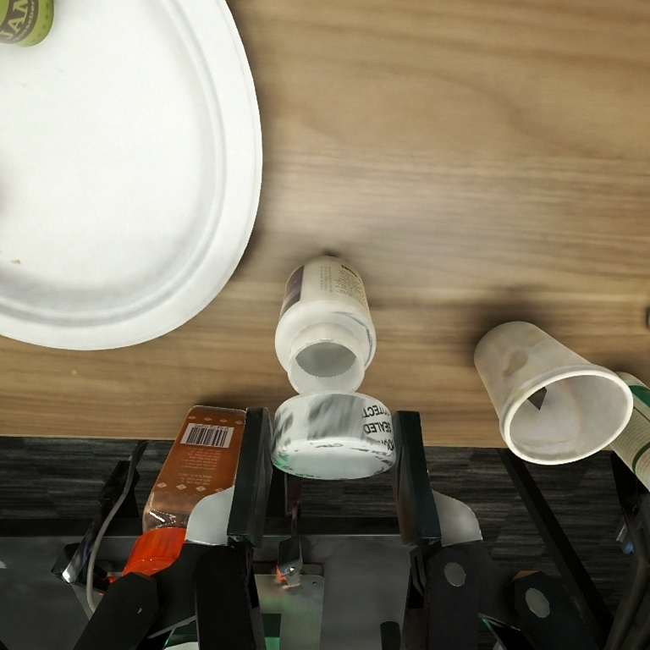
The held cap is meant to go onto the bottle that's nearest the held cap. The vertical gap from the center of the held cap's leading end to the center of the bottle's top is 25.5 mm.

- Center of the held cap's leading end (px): (332, 414)
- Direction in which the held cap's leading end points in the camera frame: [0.01, -0.79, 0.61]

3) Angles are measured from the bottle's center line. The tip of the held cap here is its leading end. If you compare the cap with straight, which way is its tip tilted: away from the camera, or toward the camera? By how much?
Toward the camera, 24 degrees
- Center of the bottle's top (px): (326, 372)

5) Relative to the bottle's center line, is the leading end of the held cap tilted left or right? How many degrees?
Right, 2 deg
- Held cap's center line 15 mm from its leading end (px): (332, 459)

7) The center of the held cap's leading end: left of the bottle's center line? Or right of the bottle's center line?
Right

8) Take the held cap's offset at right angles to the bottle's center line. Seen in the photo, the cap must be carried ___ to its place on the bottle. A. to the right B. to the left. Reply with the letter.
B
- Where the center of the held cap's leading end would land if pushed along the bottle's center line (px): (330, 371)
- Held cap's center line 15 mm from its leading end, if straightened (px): (333, 448)
